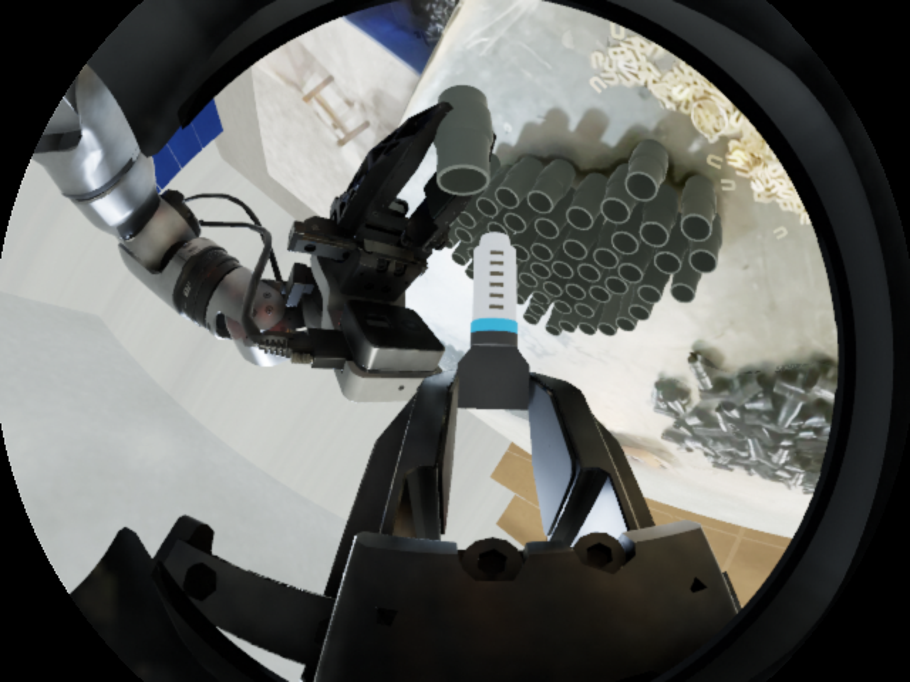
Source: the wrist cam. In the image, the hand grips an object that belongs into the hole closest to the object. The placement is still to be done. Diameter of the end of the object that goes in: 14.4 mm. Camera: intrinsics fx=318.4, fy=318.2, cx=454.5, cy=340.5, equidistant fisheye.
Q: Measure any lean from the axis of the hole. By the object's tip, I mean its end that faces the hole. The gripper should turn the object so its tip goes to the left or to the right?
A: So the tip goes to the left.

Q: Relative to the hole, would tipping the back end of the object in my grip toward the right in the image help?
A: Yes
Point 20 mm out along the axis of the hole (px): (463, 225)
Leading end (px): (495, 238)

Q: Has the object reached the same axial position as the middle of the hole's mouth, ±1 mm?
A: No
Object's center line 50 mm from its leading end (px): (492, 384)
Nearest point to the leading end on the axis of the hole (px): (463, 242)
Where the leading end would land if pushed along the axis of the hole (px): (491, 177)
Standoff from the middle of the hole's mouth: 26.8 mm
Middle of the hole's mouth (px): (463, 182)

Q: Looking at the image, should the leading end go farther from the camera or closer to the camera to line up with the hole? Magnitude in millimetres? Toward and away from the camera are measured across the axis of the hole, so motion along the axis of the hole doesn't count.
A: Farther, 2.6 mm

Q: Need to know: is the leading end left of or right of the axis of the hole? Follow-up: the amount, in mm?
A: Right, 11.2 mm

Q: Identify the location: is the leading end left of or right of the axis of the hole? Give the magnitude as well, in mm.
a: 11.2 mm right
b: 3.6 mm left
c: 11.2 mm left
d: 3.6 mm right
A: a
